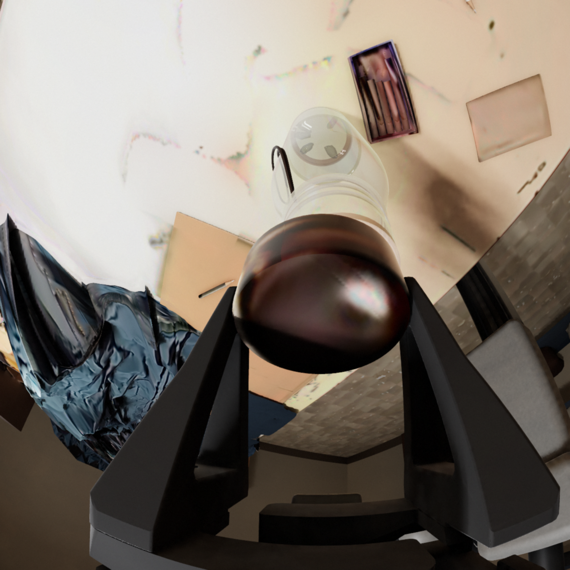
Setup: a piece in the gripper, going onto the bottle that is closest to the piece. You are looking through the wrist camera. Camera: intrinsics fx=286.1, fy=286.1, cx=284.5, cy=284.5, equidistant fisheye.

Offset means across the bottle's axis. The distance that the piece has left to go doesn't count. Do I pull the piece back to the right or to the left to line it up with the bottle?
right

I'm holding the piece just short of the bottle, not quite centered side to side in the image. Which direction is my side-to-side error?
Leftward.

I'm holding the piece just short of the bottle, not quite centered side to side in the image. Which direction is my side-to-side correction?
Rightward.

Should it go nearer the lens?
No
